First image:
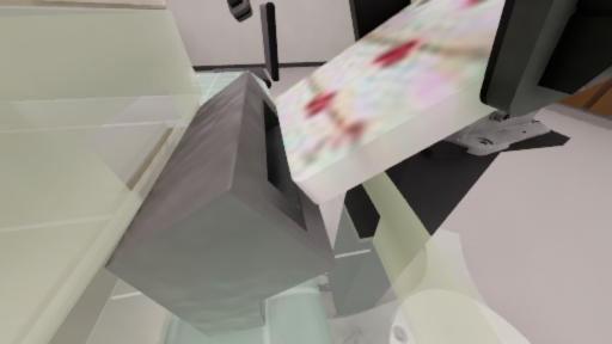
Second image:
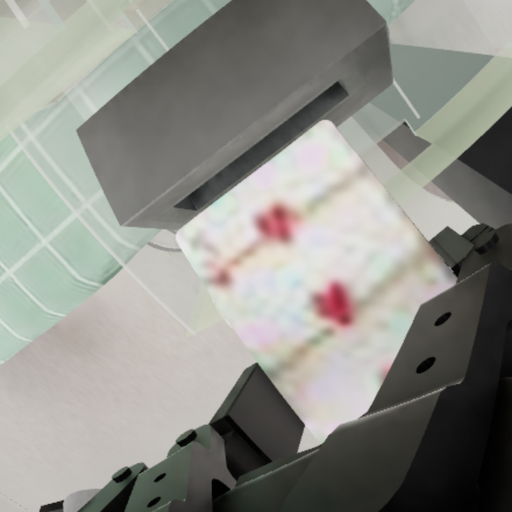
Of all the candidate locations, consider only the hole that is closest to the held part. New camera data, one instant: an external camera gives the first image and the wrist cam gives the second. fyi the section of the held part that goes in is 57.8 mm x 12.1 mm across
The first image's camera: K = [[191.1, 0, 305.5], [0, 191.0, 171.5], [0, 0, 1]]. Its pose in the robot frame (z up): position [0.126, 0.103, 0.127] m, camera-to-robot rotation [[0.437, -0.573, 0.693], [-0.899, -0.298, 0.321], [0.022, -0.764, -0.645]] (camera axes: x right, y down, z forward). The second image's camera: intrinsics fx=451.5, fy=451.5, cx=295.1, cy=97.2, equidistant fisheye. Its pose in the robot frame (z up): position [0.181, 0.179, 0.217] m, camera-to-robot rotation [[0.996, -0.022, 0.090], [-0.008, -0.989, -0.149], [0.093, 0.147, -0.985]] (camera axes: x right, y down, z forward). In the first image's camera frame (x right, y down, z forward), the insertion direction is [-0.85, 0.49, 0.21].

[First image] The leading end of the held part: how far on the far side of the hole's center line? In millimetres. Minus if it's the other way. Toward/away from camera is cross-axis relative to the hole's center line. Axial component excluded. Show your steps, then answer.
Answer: The first image: leading end at (289,141), hole at (277,141)
The second image: leading end at (251,179), hole at (263,150)
Let g be the gap along the axis, d the offset away from the first image's camera, and s the offset downward in the first image
s ≈ 2.4 mm
In the first image it looks 3.7 mm out along the axis: 0.97 g + 0.25 d = 3.7
In the second image it looks -7.8 mm across the axis (right is positive): 0.94 d - 0.34 s = -7.8
Solving: g = 5.7 mm, d = -7.4 mm
Answer: -7.4

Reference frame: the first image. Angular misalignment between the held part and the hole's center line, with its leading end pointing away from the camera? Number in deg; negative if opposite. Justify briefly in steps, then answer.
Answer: If it were straight, the held part would be seen about 78° from end-on
It's seen about 80° from end-on
Its tail end leans 80 - 78 = 2° away from the camera, so its leading end points towards the camera
Answer: -2
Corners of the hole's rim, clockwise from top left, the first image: (263,98), (281,123), (300,209), (267,180)
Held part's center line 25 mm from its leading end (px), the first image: (348,103)
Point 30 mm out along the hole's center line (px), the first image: (341,100)
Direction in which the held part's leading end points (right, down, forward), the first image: [-0.85, 0.50, 0.19]
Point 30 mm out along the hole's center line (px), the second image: (320,232)
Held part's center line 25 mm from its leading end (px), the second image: (300,248)
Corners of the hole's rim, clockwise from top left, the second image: (172,207), (341,77), (349,95), (196,210)
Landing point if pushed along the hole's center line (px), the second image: (241,164)
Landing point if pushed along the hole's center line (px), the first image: (276,149)

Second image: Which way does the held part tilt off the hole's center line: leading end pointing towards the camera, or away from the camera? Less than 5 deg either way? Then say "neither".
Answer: neither
